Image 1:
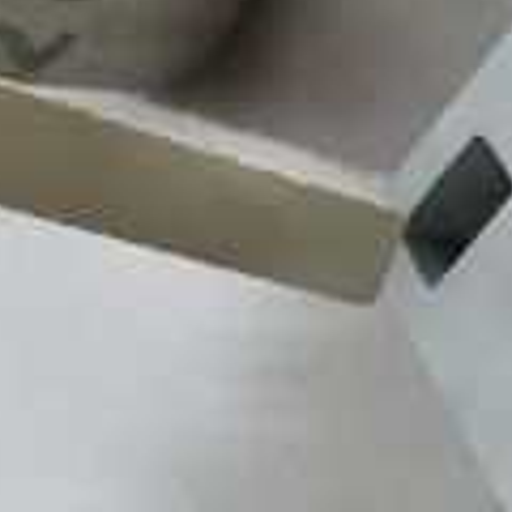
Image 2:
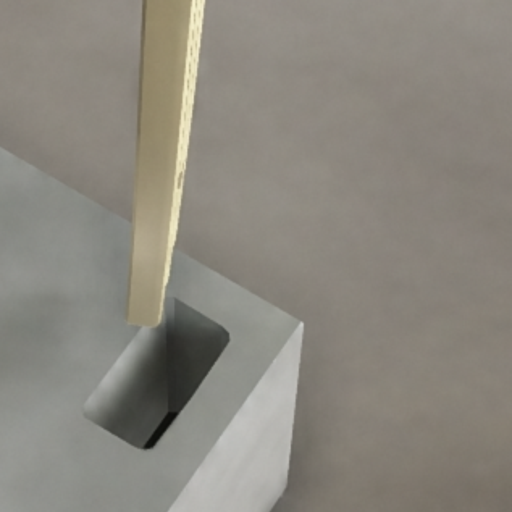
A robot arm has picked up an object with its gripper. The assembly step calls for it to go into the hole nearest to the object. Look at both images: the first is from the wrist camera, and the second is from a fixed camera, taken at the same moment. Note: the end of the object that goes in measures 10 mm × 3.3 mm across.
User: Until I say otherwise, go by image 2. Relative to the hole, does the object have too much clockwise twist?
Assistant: No.
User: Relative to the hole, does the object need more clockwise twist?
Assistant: Yes.
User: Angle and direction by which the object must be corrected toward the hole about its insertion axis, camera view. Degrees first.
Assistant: 25° clockwise
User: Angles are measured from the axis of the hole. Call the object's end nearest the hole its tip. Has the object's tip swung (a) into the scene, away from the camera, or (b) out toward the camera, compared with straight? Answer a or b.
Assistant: a
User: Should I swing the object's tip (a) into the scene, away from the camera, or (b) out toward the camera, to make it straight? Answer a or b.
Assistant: b
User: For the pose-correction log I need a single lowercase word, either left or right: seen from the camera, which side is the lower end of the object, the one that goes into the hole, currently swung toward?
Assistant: left
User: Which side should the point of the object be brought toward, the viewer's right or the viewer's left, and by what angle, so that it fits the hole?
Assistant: The viewer's right, 3°
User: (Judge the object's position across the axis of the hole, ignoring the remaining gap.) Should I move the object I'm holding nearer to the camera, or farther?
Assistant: I should move it nearer.
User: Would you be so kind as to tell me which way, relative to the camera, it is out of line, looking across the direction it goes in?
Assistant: Away from the camera
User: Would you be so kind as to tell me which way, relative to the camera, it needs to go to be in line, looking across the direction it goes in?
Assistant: Toward the camera
